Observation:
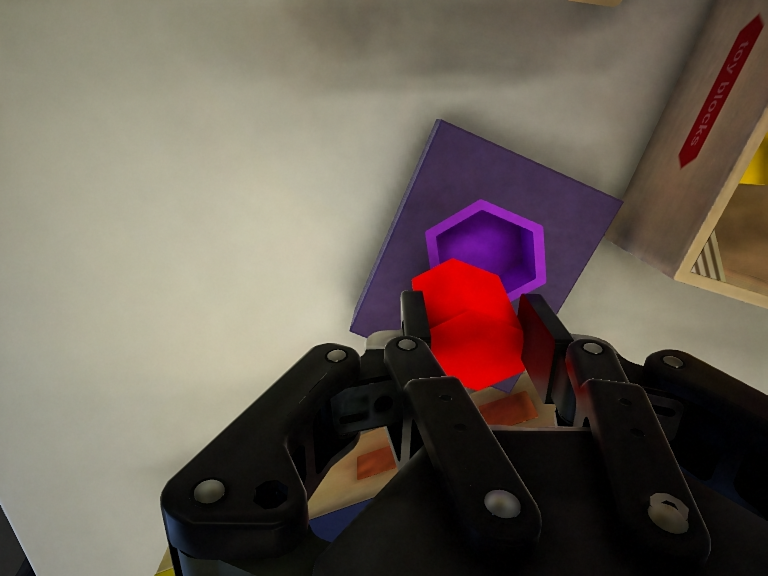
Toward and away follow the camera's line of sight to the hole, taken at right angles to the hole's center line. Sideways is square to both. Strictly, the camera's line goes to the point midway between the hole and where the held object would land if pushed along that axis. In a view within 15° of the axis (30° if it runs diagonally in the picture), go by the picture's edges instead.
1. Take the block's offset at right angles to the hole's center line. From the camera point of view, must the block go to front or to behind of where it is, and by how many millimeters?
To front, 6.4 mm
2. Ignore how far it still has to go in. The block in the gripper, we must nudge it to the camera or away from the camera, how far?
To the camera, 6.4 mm.
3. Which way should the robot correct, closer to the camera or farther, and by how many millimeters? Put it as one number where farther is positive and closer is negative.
-6.4 mm
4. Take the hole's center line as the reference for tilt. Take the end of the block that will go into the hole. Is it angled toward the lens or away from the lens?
Toward the lens
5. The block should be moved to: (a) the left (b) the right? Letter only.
b
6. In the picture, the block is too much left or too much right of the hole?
Too much left
